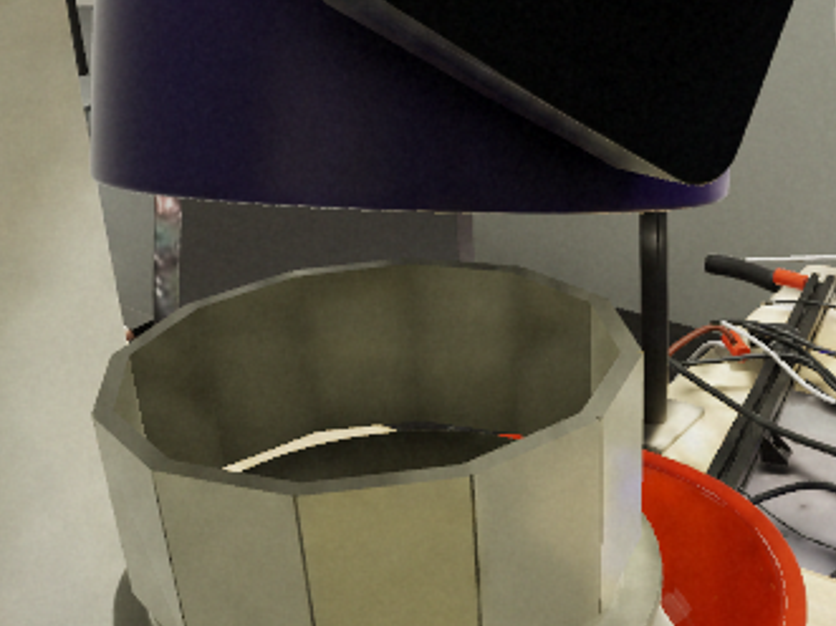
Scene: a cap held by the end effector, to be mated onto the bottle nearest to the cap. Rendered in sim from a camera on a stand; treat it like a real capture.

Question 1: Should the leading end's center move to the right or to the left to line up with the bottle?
Left
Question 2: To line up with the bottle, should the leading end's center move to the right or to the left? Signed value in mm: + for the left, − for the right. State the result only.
4
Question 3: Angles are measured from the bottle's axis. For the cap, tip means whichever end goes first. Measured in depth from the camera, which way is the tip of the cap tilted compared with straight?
Toward the camera
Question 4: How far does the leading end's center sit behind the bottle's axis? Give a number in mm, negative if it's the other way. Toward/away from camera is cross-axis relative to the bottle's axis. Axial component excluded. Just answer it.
3
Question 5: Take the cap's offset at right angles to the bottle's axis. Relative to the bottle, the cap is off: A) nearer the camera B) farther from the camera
B
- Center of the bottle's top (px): (363, 351)
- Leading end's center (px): (414, 178)
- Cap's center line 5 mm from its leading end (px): (415, 101)
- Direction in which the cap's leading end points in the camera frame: [-0.01, 0.95, 0.30]
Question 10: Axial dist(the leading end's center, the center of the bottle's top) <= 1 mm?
No
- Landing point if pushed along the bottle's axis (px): (428, 327)
